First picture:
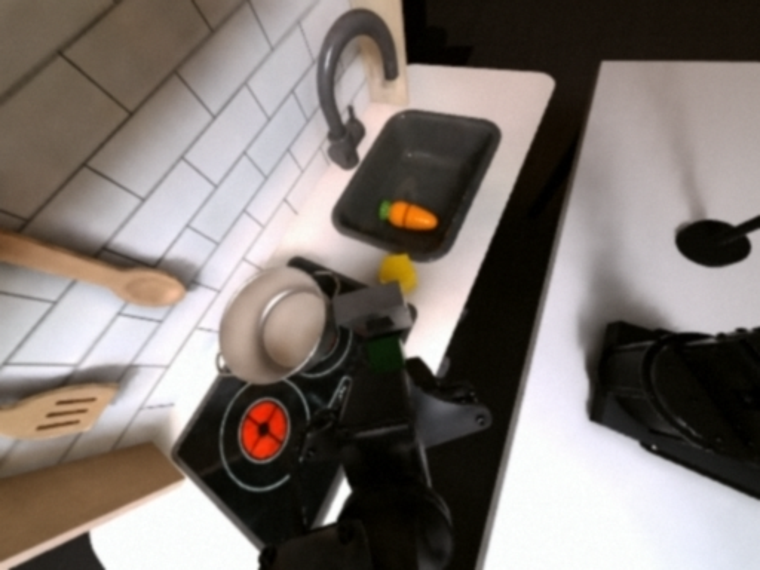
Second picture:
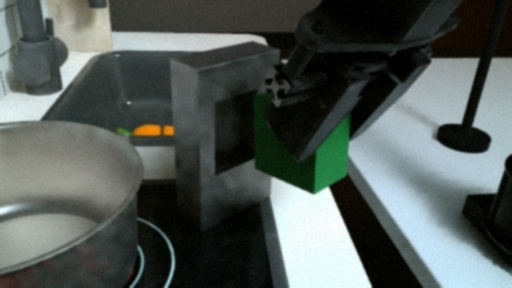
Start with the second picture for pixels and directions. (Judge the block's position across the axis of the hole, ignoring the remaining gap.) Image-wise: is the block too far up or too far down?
Too far up

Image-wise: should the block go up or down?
Down

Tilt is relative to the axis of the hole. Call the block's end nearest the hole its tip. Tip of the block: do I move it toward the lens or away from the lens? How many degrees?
Toward the lens, 2°

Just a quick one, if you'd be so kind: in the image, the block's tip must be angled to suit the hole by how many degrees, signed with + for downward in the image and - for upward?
-5°

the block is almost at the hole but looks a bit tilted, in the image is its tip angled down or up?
its tip is angled down.

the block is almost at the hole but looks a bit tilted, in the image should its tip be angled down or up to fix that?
its tip should be angled up.
